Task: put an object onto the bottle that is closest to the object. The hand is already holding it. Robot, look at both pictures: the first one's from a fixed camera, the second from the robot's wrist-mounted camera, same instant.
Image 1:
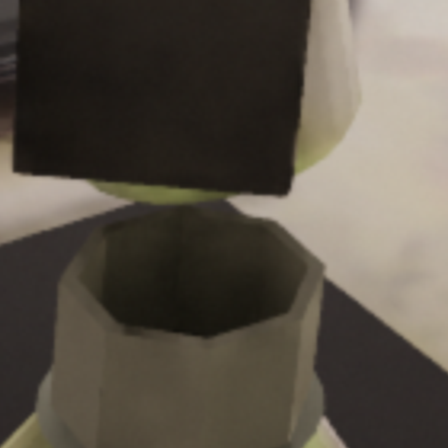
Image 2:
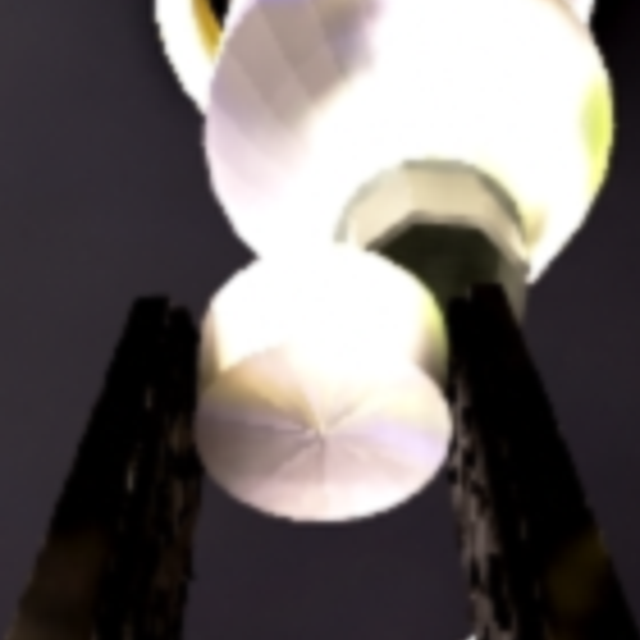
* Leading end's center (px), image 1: (215, 136)
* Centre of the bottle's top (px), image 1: (196, 272)
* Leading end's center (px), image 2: (323, 330)
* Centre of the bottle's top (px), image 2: (439, 292)
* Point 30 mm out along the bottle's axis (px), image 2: (466, 439)
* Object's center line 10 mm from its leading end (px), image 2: (323, 391)
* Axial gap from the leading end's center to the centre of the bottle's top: 6.0 mm
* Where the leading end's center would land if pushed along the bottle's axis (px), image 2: (323, 305)
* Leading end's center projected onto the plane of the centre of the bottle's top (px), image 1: (209, 191)

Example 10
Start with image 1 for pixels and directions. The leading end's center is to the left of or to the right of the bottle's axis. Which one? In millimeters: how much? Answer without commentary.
0.4 mm right

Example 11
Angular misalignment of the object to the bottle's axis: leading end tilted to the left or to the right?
Right

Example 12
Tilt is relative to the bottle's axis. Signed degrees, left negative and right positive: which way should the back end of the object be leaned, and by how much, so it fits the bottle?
+12°

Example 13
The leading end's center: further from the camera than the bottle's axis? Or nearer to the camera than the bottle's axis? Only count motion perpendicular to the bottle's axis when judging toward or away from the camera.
Further

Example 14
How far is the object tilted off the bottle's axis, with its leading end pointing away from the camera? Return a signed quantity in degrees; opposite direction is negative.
-2

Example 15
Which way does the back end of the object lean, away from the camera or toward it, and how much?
Away from the camera, 2 degrees.
